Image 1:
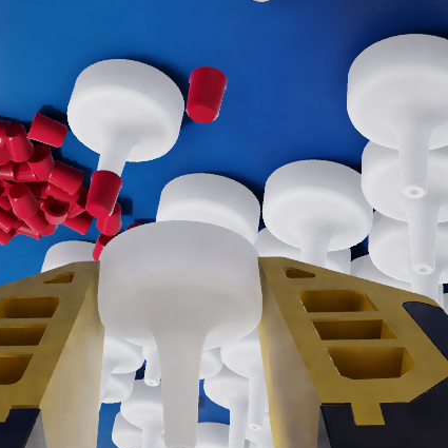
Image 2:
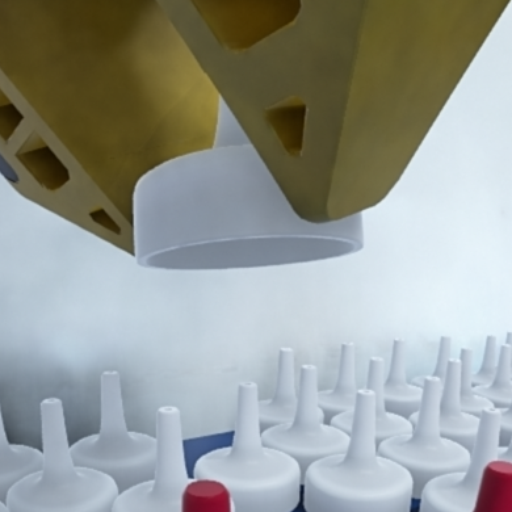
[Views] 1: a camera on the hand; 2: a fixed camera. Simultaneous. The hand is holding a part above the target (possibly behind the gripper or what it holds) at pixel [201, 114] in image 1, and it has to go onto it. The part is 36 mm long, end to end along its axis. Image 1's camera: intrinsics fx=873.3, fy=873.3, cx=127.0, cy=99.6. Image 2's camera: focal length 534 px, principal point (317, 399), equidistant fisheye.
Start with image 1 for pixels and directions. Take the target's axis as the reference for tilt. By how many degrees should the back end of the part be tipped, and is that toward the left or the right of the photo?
10°, toward the left.

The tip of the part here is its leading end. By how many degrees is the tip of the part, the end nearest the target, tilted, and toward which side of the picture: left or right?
10° to the left

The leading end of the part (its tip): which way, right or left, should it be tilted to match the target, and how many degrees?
Right, 10°

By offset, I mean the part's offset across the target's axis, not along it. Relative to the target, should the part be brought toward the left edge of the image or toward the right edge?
It should be brought toward the left edge.

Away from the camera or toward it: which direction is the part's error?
Away from the camera.

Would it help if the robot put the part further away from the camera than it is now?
No
